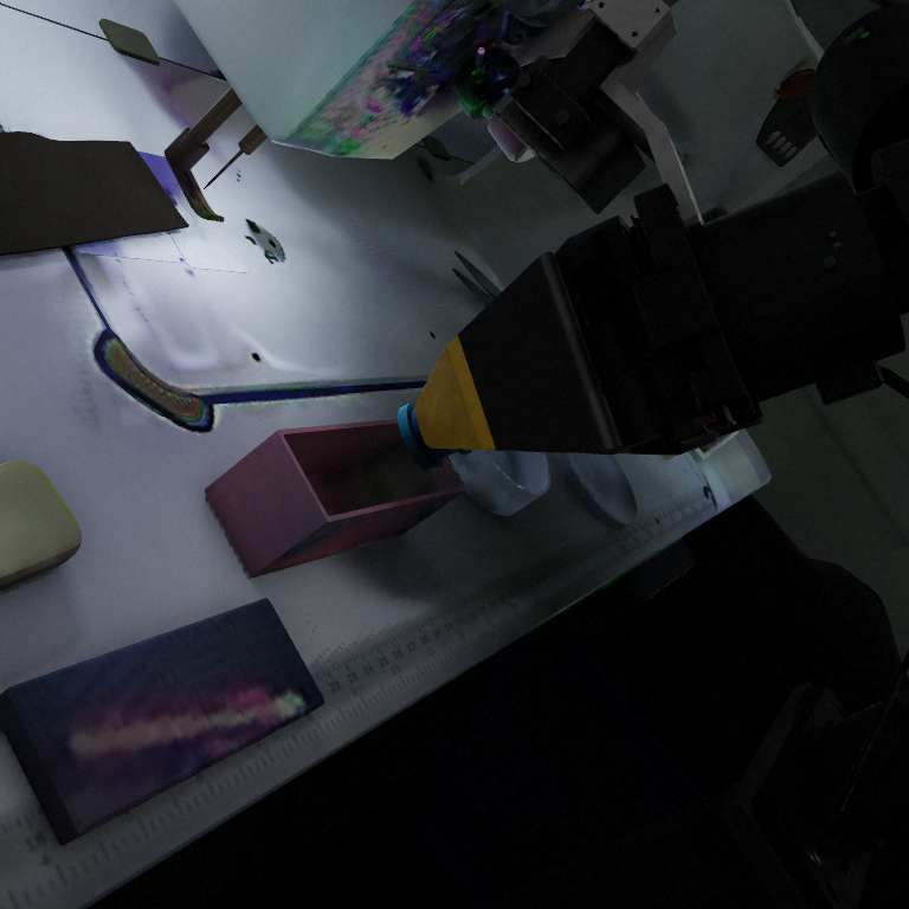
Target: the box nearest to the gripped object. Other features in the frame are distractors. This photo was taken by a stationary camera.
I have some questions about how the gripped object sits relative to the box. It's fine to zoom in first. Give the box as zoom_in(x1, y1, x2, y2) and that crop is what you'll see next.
zoom_in(190, 260, 510, 580)
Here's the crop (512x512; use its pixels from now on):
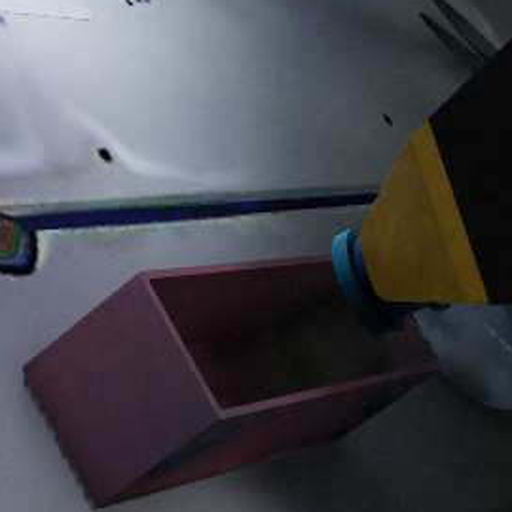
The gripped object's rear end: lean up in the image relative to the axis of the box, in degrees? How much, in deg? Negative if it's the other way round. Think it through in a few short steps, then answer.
Leading end at x=362, y=286
10 mm back along its center line: x=403, y=267
If it were straight, that would be at x=396, y=260
The difference has a component of 8.9 px down in the image
At about 4.81 px/mm, that's 8.9 / 4.81 = 1.9 mm
Its rear end leans asin(1.9 / 10) = 11° that way, so its leading end points up in the image
Final answer: -11
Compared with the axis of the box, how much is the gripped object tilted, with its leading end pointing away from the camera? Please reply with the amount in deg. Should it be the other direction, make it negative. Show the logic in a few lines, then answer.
Leading end at x=362, y=286
10 mm back along its center line: x=403, y=267
If it were straight, that would be at x=396, y=260
The difference has a component of 1.9 px farther from the camera
At about 2.02 px/mm, that's 1.9 / 2.02 = 0.9 mm
Its rear end leans asin(0.9 / 10) = 5° that way, so its leading end points closer to the camera
Final answer: -5
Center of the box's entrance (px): x=306, y=324
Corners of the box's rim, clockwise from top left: x=146, y=278, x=375, y=256, x=437, y=362, x=220, y=410
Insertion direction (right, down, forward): [-0.73, 0.53, 0.42]
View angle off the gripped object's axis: 70 degrees
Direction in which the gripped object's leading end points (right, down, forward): [-0.86, 0.40, 0.33]
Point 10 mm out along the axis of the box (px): x=340, y=299
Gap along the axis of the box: 14.9 mm
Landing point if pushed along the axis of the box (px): x=312, y=324
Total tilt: 12 degrees
